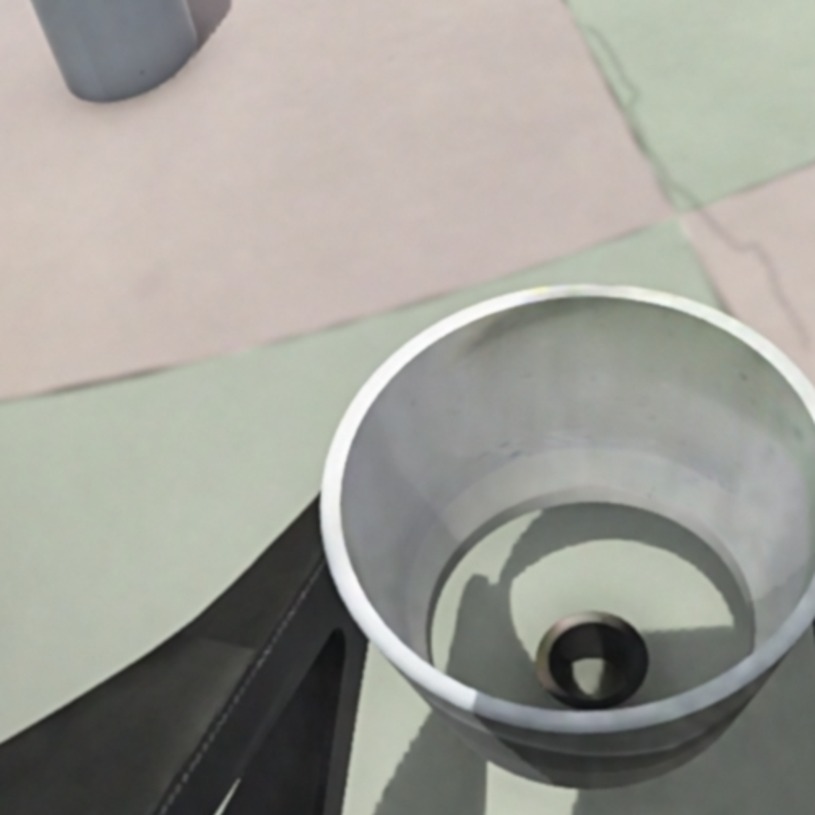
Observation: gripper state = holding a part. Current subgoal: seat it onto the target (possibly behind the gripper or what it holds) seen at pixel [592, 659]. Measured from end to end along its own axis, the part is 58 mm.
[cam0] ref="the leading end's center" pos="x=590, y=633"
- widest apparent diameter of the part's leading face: 343 px
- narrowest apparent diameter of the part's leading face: 295 px
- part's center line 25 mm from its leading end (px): x=589, y=583
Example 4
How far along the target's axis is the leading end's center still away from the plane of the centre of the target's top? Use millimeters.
Hard to tell when looking along the axis: about 1 to 16 mm. A side view would settle it.
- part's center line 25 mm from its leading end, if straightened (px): x=590, y=595
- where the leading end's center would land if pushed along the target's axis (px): x=590, y=638
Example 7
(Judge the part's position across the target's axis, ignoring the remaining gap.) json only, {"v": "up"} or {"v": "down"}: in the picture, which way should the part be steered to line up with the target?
{"v": "down"}
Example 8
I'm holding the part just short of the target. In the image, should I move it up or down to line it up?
down
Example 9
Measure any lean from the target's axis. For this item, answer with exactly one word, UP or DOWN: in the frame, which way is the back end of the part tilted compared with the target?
UP
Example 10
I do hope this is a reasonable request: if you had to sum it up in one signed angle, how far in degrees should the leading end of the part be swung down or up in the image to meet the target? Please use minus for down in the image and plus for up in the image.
+4.0°
